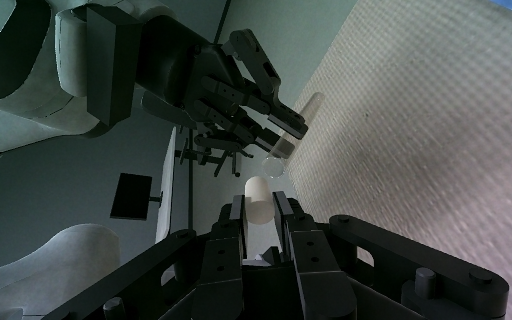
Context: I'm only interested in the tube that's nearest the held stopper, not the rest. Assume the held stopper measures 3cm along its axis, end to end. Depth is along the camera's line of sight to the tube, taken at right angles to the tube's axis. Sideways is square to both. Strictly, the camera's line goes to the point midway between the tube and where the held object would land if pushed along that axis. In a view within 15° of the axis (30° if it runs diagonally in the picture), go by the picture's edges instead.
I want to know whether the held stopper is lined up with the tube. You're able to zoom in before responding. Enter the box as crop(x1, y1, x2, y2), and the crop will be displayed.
crop(210, 110, 310, 210)
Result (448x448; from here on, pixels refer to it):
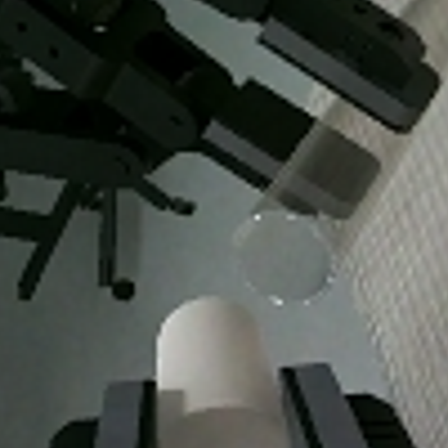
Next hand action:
Swing the held stopper's rear end 21.5° to the left and 14.8° away from the viewer, pivoting on its leading end. Shift the held stopper 2.9 mm to the right and 5.0 mm away from the viewer. Then slide it straight in.
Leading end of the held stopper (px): (210, 338)
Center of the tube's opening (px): (282, 261)
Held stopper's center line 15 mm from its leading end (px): (216, 396)
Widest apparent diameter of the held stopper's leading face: 104 px
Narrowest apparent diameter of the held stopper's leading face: 86 px
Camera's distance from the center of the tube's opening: 21.1 cm
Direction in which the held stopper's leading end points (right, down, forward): [-0.06, -0.47, 0.88]
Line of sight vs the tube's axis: 37.2°
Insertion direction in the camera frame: [0.38, -0.48, 0.79]
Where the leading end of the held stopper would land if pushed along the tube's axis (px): (281, 233)
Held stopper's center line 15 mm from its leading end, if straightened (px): (171, 395)
